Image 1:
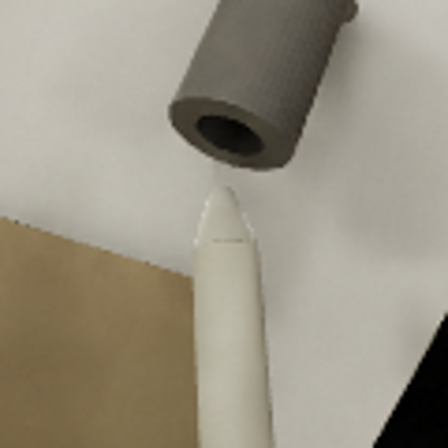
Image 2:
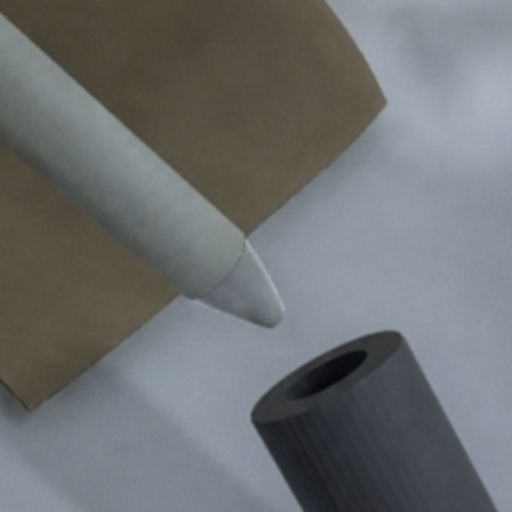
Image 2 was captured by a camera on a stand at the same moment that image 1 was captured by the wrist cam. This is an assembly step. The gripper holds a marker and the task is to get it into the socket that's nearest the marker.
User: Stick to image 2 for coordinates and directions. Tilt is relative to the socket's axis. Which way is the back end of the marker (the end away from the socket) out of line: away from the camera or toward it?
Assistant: Toward it
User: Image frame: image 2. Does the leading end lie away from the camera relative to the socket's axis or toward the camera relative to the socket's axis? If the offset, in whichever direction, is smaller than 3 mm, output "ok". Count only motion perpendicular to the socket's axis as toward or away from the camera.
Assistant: ok
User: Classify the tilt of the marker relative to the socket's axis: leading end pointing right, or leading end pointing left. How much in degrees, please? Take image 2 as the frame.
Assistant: right, 18°
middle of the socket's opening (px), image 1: [229, 135]
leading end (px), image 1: [222, 190]
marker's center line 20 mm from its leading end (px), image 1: [228, 305]
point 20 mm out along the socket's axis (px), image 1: [185, 238]
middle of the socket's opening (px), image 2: [325, 375]
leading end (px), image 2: [276, 319]
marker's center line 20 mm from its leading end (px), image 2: [161, 219]
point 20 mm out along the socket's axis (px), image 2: [250, 238]
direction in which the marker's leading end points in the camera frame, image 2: [0.66, 0.60, 0.46]
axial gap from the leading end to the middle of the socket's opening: 9.7 mm
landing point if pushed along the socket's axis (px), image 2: [313, 384]
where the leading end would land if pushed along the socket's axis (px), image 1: [242, 141]
